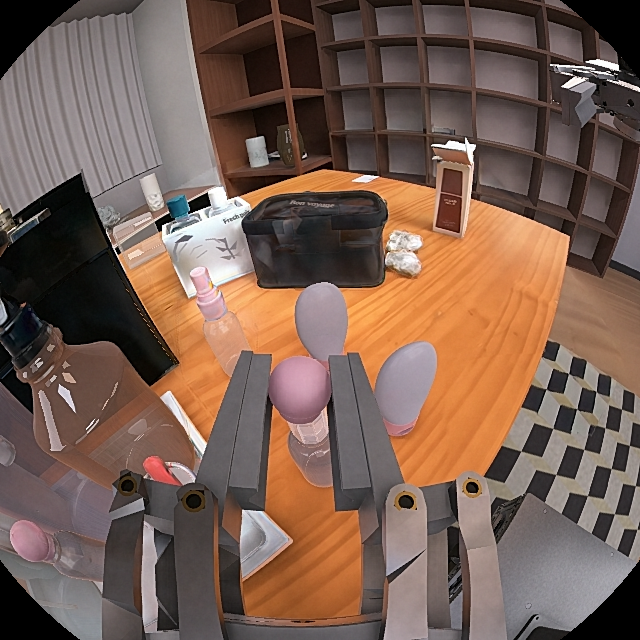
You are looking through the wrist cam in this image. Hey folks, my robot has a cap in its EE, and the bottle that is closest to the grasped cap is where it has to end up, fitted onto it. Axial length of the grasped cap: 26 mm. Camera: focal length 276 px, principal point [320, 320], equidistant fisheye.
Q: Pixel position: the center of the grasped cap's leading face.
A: [299, 405]
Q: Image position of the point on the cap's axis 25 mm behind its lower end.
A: [300, 367]
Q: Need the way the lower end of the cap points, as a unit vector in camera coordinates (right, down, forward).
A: [-0.06, 0.78, 0.62]
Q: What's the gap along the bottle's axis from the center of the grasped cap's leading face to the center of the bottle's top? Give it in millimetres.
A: 3 mm
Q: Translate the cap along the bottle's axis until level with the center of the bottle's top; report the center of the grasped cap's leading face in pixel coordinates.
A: [300, 408]
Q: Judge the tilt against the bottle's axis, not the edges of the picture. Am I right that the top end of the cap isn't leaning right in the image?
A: No
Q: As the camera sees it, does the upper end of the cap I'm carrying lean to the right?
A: Yes
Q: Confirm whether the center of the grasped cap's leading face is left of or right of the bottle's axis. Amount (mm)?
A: left, 2 mm
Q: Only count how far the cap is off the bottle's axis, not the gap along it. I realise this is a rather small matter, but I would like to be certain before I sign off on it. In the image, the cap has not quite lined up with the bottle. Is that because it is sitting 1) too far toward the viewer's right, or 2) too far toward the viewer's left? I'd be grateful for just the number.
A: 2
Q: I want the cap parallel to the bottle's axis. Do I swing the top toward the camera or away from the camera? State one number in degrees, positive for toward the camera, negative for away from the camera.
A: 1
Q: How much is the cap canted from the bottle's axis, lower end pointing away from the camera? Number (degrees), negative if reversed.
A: -1
